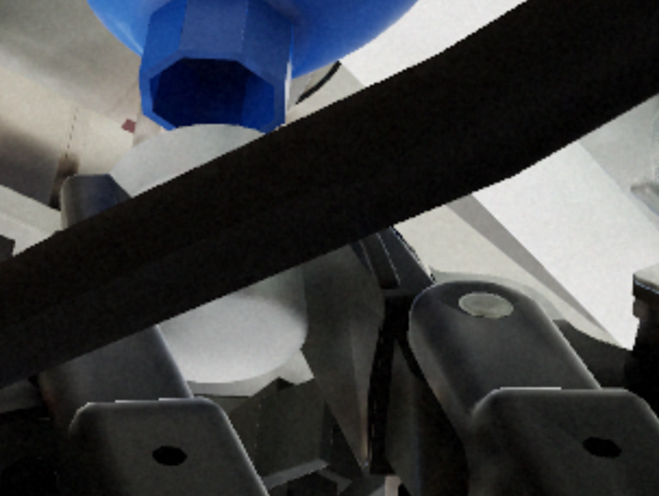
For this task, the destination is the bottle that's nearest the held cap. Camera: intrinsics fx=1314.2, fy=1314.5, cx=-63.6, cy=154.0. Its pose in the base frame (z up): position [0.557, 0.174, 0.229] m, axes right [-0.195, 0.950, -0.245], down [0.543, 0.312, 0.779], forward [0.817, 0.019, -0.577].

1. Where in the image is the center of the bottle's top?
[211, 100]
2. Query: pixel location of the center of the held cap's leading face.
[201, 187]
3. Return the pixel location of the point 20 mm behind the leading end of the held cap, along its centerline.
[223, 318]
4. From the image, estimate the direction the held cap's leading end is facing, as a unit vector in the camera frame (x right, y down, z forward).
[0.00, -0.76, 0.65]
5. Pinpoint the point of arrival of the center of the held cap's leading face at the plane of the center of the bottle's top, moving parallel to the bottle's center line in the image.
[212, 120]
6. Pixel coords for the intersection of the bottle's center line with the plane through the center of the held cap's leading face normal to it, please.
[200, 167]
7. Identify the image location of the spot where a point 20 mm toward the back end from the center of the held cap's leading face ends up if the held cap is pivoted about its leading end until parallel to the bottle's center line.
[180, 320]
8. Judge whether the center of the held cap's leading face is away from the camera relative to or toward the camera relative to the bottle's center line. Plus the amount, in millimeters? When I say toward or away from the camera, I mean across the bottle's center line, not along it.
away, 4.1 mm
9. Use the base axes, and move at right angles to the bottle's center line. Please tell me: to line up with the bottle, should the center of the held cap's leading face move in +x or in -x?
-x
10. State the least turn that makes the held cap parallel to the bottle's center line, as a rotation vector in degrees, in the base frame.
[13, 7, 0]
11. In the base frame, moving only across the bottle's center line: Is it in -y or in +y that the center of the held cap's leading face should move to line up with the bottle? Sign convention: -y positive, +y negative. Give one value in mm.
1.6
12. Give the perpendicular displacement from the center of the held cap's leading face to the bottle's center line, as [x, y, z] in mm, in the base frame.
[-3.8, -1.6, 0.0]
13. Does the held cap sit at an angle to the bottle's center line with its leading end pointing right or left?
left
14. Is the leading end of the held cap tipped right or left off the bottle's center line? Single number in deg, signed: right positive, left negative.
-14.1
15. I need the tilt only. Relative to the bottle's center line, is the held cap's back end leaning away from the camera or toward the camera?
toward
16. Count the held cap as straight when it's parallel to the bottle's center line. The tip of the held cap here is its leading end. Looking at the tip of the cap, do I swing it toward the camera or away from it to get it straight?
Toward
